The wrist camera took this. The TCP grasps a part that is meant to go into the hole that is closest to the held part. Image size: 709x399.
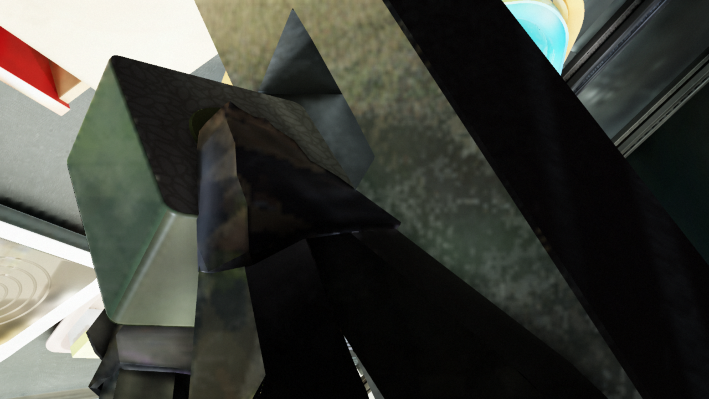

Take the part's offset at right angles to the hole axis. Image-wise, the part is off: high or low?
Low
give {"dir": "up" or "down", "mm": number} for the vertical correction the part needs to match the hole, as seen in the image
{"dir": "up", "mm": 17}
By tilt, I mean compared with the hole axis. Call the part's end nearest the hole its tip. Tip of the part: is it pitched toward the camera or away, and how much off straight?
Away, 6°
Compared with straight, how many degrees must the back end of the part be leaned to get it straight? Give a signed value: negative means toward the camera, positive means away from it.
+6°
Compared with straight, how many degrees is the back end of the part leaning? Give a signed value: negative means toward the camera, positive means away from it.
-6°
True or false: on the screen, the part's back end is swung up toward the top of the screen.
True
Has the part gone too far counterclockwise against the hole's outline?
Yes
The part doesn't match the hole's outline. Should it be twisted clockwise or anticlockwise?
clockwise
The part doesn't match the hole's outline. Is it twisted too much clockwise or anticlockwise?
anticlockwise
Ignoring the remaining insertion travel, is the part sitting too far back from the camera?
No.
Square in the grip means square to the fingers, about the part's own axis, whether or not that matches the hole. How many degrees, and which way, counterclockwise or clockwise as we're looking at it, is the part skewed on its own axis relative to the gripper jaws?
10 degrees counterclockwise
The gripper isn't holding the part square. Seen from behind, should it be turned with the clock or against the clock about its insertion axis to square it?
It should be turned with the clock.
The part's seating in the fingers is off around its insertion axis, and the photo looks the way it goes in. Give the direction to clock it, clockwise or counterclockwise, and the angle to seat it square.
clockwise, 10°
